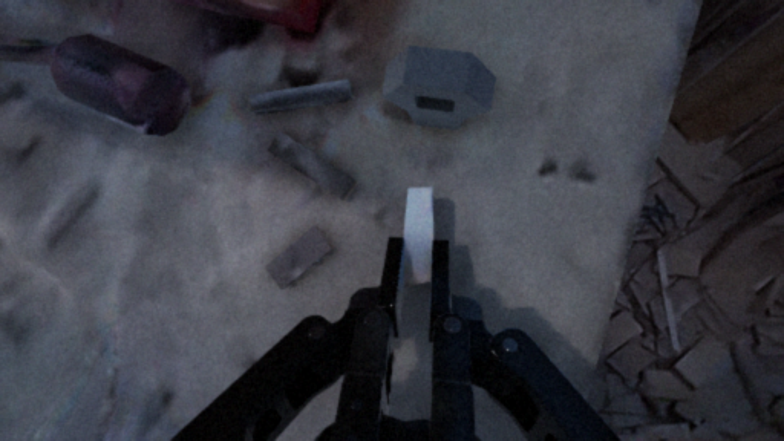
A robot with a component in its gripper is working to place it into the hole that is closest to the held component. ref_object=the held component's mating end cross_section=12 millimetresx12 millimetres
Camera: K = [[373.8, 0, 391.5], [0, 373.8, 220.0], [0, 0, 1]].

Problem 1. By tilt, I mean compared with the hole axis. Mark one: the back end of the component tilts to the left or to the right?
right

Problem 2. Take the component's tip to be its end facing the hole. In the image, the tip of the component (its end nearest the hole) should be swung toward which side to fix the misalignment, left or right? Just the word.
right

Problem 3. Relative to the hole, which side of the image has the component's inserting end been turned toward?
Left

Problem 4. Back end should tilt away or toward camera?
toward

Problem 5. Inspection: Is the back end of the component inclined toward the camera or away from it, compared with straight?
The back end is inclined 6° away from the camera.
